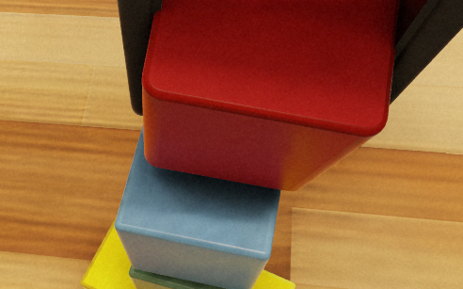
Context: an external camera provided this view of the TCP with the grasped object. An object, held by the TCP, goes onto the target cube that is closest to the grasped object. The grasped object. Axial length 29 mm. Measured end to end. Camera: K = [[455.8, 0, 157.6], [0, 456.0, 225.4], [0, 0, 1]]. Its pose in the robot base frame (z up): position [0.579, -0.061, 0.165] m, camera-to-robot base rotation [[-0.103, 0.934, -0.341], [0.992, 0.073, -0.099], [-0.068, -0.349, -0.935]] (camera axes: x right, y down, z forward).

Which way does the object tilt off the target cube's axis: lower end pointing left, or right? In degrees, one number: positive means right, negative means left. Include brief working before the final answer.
Lower end at [234, 104]
20 mm back along its center line: [261, 45]
If it were straight, that would be at [247, 20]
The difference has a component of 16.3 px right
At about 7.15 px/mm, that's 16.3 / 7.15 = 2.3 mm
Its top leans asin(2.3 / 20) = 7° that way, so its lower end points left
So: -7
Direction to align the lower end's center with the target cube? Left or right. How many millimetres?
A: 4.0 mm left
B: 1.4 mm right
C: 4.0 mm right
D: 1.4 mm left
A
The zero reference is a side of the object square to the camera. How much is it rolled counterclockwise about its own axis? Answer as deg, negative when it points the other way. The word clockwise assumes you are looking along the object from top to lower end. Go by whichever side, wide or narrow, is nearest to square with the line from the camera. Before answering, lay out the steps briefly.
Across its lower end, its midline runs from [156, 90] to [313, 118]
Square to the camera, that would run from [161, 73] to [308, 136]
So it's rolled about 14° counterclockwise
So: 14
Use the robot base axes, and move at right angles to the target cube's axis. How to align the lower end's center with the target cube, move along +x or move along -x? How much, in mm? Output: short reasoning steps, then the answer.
Move right ≈ -4.0 mm, along [0.04, 1.00, 0.00]
Move farther from the camera ≈ -11.3 mm, along [-1.00, 0.04, 0.00]
x: -4.0 × 0.04 + -11.3 × -1.0 = 11.1 mm
So: +x, 11.1 mm
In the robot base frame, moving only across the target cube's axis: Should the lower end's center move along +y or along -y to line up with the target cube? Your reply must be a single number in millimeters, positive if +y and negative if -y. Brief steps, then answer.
Move right ≈ -4.0 mm, along [0.04, 1.00, 0.00]
Move farther from the camera ≈ -11.3 mm, along [-1.00, 0.04, 0.00]
y: -4.0 × 1.0 + -11.3 × 0.04 = -4.5 mm
So: -4.5
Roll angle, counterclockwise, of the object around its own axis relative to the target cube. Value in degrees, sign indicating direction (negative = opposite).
2
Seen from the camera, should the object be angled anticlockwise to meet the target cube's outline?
No
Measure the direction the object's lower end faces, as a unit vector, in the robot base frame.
[-0.19, -0.11, -0.98]
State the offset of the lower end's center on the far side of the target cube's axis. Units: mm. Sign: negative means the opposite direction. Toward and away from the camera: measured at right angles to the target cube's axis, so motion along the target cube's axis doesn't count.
11.3
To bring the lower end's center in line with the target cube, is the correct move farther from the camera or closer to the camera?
closer
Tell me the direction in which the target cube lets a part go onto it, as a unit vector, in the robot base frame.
[0.00, 0.00, -1.00]
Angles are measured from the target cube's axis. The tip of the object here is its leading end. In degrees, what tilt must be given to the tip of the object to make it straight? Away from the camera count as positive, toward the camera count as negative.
-11°
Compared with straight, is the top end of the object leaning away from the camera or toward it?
Toward
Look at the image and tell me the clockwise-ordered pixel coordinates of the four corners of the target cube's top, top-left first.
[148, 96], [293, 118], [271, 259], [112, 227]
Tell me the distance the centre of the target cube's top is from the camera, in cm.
8.7 cm
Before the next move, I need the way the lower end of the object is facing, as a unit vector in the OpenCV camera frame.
[-0.02, 0.15, 0.99]
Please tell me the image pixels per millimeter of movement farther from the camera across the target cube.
4.8
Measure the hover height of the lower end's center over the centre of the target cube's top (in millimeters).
5.9 mm
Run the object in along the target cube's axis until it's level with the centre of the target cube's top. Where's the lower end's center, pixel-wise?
[231, 122]
